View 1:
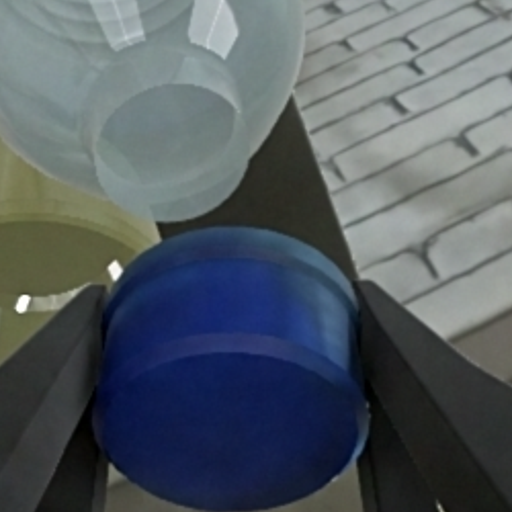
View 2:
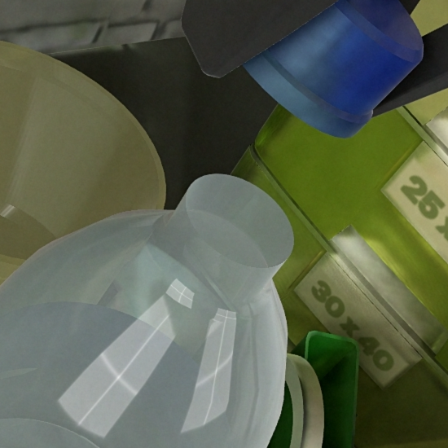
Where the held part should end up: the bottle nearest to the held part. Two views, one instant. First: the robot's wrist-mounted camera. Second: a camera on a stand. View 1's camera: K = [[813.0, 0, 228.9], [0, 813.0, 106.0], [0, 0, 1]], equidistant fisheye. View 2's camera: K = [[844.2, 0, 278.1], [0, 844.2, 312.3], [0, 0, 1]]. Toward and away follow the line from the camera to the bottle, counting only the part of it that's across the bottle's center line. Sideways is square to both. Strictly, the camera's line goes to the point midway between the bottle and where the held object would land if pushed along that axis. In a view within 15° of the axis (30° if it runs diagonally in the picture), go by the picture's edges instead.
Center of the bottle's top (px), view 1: (173, 156)
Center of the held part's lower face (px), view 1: (231, 330)
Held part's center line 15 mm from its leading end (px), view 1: (230, 411)
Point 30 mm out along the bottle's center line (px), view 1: (207, 262)
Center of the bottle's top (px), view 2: (241, 219)
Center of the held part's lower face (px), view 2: (290, 67)
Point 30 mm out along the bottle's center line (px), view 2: (311, 118)
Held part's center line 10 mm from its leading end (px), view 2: (325, 28)
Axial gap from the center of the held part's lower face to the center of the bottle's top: 33.4 mm
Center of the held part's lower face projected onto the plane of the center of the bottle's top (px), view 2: (216, 184)
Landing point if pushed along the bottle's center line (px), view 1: (190, 203)
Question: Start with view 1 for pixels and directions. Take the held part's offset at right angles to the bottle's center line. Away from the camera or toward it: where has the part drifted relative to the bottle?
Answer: Away from it
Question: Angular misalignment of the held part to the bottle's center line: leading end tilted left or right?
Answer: Right
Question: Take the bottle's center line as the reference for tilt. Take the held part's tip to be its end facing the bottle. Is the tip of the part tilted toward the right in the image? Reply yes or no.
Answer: yes
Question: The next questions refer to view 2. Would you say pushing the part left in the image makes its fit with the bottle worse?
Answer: Yes
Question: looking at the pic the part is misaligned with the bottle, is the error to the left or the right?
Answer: to the left
